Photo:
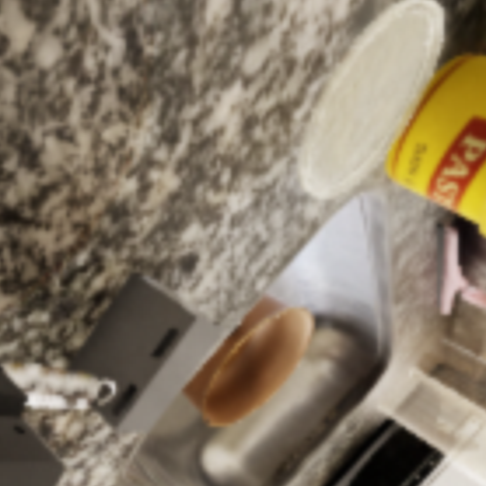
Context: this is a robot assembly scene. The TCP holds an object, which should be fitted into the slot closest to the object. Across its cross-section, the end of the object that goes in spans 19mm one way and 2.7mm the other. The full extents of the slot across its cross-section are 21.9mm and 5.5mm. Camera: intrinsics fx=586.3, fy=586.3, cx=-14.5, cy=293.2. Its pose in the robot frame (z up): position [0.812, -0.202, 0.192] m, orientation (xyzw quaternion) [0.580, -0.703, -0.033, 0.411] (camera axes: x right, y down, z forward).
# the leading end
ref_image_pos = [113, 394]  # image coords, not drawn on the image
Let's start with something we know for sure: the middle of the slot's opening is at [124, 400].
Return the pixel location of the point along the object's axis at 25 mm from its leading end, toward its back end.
[86, 391]
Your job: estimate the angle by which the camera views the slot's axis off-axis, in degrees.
30
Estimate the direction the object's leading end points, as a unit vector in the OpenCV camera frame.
[0.71, 0.18, 0.68]
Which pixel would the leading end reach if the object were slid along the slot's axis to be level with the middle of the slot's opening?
[125, 395]
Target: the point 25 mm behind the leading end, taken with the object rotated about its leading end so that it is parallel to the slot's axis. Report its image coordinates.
[88, 390]
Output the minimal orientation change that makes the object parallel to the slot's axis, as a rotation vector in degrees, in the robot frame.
[1, -1, -2]
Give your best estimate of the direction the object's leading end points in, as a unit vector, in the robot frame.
[-0.55, -0.83, 0.02]
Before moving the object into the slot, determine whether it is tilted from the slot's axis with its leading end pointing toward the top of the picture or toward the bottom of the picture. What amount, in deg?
1° up
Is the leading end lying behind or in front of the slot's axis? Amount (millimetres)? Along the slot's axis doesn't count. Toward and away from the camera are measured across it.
Hard to tell from this view: probably between 7 mm in front and 3 mm behind. I'd look again from closer, or from another side.
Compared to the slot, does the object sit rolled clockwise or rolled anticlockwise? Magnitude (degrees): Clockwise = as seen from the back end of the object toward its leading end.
Can't tell exactly from this view: somewhere between 12° clockwise and 16° anticlockwise. A closer look or another angle would help.
